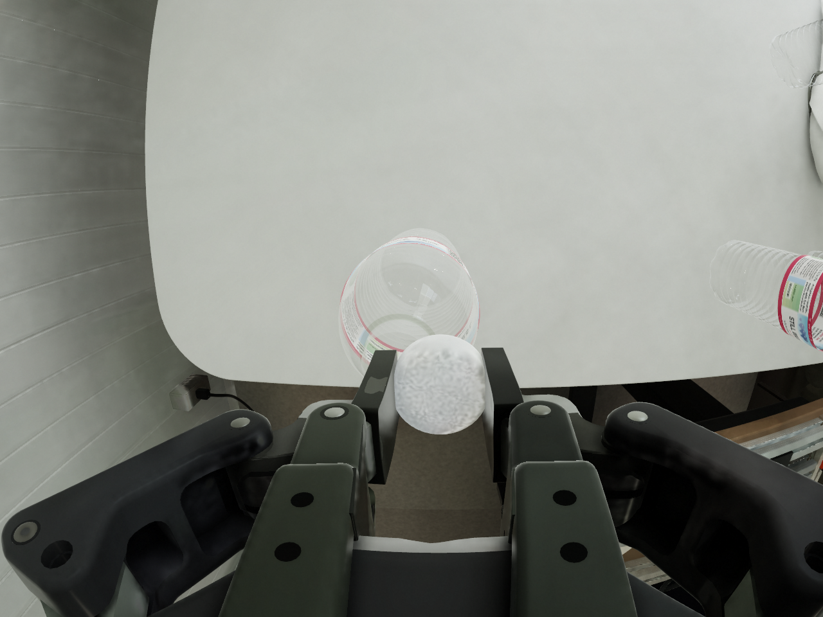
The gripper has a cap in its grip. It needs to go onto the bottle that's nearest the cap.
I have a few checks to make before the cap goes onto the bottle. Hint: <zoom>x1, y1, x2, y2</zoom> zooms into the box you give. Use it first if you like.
<zoom>340, 290, 570, 520</zoom>
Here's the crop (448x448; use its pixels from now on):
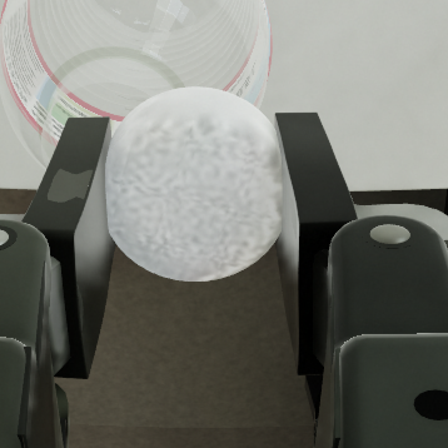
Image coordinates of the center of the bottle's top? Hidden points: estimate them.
(109, 147)
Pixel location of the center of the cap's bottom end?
(195, 171)
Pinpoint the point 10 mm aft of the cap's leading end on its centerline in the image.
(194, 200)
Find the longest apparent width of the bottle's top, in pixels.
140 px
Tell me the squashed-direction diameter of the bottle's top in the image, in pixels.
125 px
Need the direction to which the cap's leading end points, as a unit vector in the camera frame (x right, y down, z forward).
[0.08, -0.24, 0.97]
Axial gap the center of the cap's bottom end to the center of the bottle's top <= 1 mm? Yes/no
no
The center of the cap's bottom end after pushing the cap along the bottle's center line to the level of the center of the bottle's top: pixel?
(195, 162)
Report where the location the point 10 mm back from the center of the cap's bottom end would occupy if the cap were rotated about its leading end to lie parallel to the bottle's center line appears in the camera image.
(196, 201)
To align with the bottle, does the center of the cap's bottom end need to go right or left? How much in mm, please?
left, 14.0 mm
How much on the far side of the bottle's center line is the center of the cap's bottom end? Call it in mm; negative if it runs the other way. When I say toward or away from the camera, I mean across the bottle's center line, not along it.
+0.9
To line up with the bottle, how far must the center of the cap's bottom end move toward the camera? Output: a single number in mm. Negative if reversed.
+0.9
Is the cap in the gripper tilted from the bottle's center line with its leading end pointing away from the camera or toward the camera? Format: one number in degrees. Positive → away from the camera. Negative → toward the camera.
+1
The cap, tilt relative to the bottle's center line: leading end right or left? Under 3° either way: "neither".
neither
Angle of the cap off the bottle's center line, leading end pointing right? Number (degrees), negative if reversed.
+1
